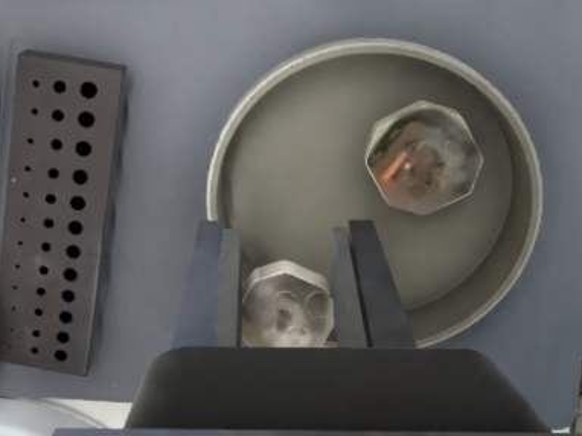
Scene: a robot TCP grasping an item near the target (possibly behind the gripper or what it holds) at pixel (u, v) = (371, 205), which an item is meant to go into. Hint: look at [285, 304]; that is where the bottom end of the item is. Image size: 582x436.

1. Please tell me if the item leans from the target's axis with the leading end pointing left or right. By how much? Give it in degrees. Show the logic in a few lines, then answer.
Leading end at [285, 304]
10 mm back along its center line: [287, 338]
If it were straight, that would be at [286, 334]
The difference has a component of 0.4 px right
At about 6.01 px/mm, that's 0.4 / 6.01 = 0.1 mm
Its tail end leans asin(0.1 / 10) = 1° that way, so its leading end points left
=> 1° left

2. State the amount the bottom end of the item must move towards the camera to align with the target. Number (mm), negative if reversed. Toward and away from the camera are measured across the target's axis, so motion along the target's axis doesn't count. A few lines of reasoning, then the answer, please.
Leading end at [285, 304], target at [371, 205]
Gap along the axis ≈ 24.1 mm
Pushed straight in, it lands at [283, 246]
Its miss has a component of 27.9 px farther from the camera
Scale that way ≈ 4.52 px/mm
Offset = 27.9 / 4.52 = 6.2 mm
=> 6.2
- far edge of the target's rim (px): [394, 345]
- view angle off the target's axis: 23°
